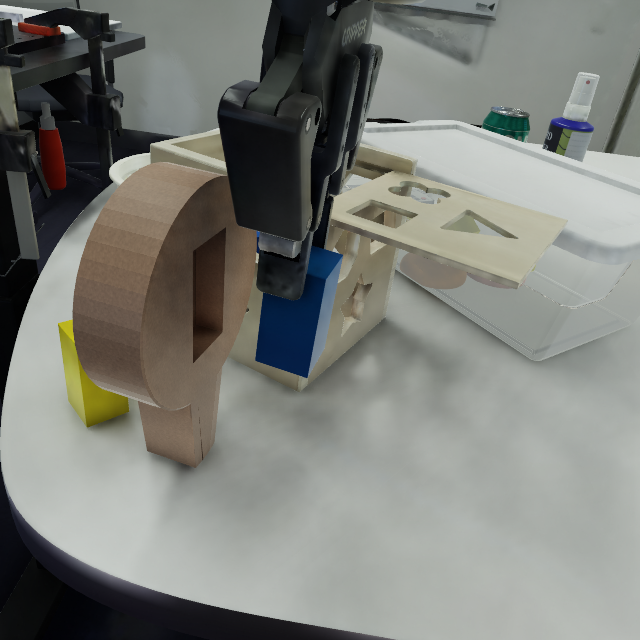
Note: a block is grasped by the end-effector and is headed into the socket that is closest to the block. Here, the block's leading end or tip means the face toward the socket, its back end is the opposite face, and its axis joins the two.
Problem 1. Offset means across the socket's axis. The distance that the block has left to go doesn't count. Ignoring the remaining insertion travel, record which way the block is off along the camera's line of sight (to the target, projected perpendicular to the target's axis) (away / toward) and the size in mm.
Away, 12 mm

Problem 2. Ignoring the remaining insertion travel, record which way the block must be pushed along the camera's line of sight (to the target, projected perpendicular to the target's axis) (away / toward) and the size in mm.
Toward, 12 mm

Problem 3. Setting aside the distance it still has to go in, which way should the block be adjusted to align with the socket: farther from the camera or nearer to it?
Nearer

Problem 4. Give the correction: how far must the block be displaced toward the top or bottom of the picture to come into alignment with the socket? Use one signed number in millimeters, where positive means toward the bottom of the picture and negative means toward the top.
+6 mm

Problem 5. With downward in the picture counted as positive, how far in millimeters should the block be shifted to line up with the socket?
+6 mm

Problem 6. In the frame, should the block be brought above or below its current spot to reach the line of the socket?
Below

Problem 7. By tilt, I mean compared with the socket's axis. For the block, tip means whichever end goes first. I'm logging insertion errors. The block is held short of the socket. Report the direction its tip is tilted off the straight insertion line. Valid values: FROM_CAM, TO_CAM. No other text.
TO_CAM

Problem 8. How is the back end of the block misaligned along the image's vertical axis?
Tilted down

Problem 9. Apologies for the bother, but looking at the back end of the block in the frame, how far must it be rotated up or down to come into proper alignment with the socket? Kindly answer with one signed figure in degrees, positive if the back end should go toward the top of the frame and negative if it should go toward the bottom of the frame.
+2°
